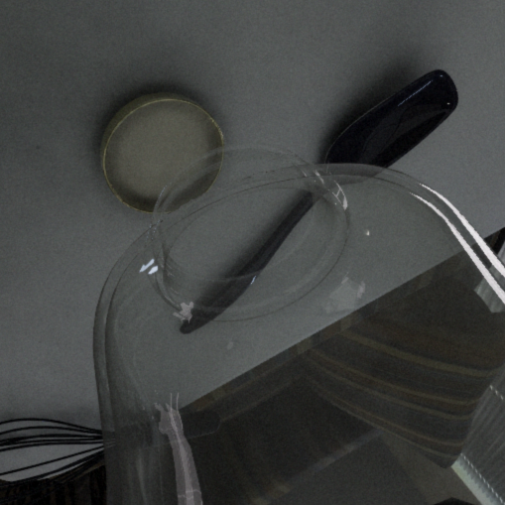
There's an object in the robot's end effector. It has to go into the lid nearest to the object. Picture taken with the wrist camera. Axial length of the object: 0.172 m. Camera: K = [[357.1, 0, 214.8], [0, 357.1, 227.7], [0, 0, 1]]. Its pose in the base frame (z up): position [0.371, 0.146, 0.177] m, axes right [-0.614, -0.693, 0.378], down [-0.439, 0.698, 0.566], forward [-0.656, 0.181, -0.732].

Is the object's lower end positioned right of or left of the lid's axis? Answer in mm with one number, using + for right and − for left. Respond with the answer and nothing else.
3.0
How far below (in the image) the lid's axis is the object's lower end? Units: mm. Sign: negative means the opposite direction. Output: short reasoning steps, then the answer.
Leading end at (237, 221), lid at (167, 161)
Gap along the axis ≈ 79.4 mm
Pushed straight in, it lands at (170, 134)
Its miss has a component of 26.6 px up in the image
Scale that way ≈ 1.81 px/mm
Offset = 26.6 / 1.81 = 14.7 mm
Answer: -14.7
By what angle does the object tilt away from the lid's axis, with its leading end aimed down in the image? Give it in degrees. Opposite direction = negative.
-1
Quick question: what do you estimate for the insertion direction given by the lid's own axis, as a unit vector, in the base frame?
[0.00, 0.00, -1.00]
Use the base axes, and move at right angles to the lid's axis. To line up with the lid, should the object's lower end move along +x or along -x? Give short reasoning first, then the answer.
Move right ≈ -3.0 mm, along [-0.66, -0.75, 0.00]
Move down in the image ≈ 14.7 mm, along [-0.75, 0.66, 0.00]
x: -3.0 × -0.66 + 14.7 × -0.75 = -9.0 mm
Answer: -x
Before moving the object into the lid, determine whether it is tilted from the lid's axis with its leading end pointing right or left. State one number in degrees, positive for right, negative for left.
11
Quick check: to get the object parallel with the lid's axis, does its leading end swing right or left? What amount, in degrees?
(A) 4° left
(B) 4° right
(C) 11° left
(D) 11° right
C
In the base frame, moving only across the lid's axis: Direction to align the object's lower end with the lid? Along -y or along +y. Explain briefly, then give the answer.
Move right ≈ -3.0 mm, along [-0.66, -0.75, 0.00]
Move down in the image ≈ 14.7 mm, along [-0.75, 0.66, 0.00]
y: -3.0 × -0.75 + 14.7 × 0.66 = 12.0 mm
Answer: +y
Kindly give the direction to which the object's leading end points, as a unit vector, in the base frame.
[-0.11, -0.14, -0.98]
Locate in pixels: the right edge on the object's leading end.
(317, 211)
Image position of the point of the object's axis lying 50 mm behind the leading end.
(291, 348)
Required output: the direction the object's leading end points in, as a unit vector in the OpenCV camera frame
[-0.20, -0.61, 0.77]
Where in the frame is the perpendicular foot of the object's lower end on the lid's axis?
(228, 255)
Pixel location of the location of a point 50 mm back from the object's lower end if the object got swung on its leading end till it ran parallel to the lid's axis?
(326, 337)
